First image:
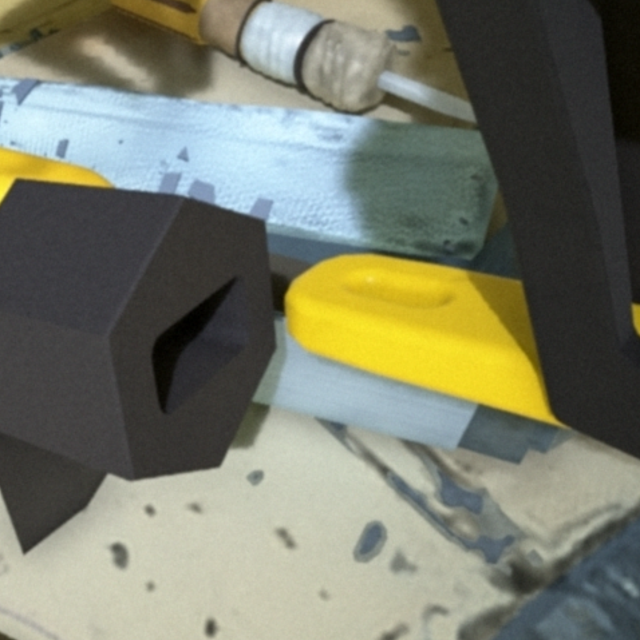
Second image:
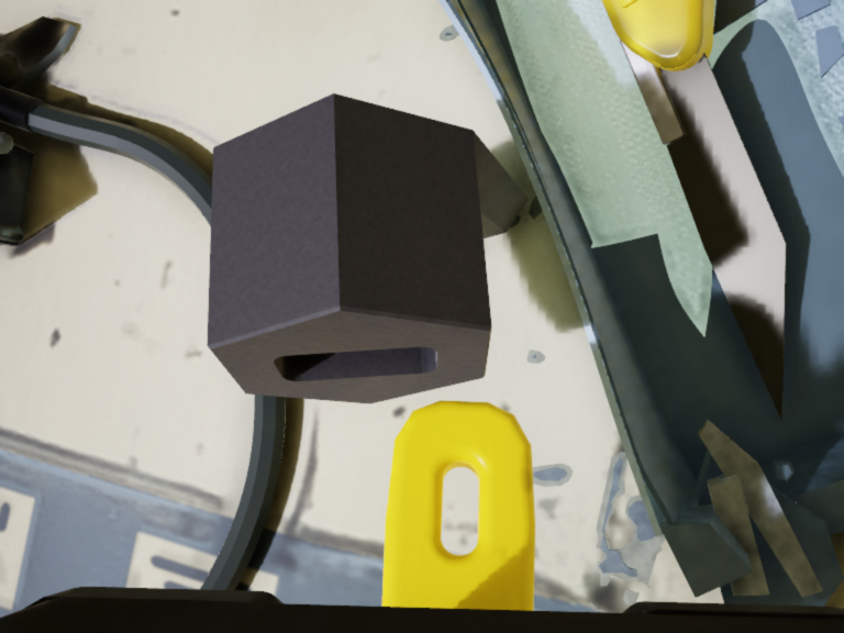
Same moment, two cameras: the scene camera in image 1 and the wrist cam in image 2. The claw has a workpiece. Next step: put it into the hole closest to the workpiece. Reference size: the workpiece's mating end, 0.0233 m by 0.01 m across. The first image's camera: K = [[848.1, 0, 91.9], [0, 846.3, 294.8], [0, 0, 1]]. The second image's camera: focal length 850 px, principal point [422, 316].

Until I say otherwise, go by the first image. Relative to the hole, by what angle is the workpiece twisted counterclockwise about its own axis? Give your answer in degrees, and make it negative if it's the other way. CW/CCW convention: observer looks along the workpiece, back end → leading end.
0
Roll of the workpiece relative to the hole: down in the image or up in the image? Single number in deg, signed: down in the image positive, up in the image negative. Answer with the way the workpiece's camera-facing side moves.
0
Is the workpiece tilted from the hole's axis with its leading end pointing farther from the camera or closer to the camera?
farther
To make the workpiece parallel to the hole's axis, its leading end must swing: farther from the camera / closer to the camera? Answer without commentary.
closer
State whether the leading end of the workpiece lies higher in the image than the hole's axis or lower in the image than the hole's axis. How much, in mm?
12 mm higher
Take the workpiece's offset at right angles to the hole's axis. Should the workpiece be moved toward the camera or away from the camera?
toward the camera
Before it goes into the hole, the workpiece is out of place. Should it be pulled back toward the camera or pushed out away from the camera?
Pulled back
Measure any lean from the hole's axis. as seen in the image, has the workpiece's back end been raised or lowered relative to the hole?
it's been lowered.
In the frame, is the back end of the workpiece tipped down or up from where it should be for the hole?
down
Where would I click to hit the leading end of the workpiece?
[304, 292]
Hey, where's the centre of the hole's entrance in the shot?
[204, 342]
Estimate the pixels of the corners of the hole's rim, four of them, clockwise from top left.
[148, 343], [243, 269], [251, 342], [161, 422]
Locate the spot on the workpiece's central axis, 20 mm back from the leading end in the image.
[411, 318]
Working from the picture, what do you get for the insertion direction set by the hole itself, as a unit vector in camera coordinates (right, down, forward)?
[-0.75, -0.16, 0.64]
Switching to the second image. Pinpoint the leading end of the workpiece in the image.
[463, 405]
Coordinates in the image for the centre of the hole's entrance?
[357, 364]
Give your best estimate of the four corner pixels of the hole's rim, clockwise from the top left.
[269, 356], [436, 345], [437, 372], [285, 382]
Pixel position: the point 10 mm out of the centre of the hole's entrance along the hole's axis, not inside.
[359, 419]
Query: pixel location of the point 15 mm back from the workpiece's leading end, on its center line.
[460, 494]
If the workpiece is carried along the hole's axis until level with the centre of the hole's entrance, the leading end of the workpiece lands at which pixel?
[459, 353]
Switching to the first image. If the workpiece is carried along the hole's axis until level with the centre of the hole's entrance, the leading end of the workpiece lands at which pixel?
[257, 284]
